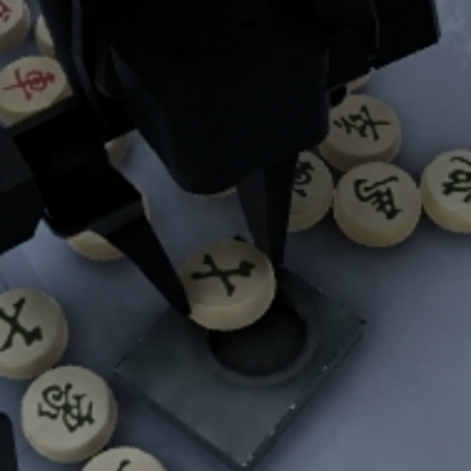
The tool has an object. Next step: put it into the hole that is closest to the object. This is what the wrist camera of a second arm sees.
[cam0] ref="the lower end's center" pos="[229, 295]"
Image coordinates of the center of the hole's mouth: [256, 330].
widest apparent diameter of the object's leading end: 92 px
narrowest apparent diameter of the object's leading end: 69 px
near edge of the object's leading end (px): [231, 331]
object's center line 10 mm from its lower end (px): [225, 278]
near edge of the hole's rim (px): [261, 376]
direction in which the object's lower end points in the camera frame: [0.11, 0.53, 0.84]
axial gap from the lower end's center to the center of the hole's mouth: 4.5 mm
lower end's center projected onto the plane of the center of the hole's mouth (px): [229, 301]

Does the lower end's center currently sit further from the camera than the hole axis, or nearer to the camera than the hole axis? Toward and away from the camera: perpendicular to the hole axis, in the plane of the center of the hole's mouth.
further

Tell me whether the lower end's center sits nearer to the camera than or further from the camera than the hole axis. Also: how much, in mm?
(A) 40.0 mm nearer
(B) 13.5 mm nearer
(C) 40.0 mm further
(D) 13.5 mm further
D
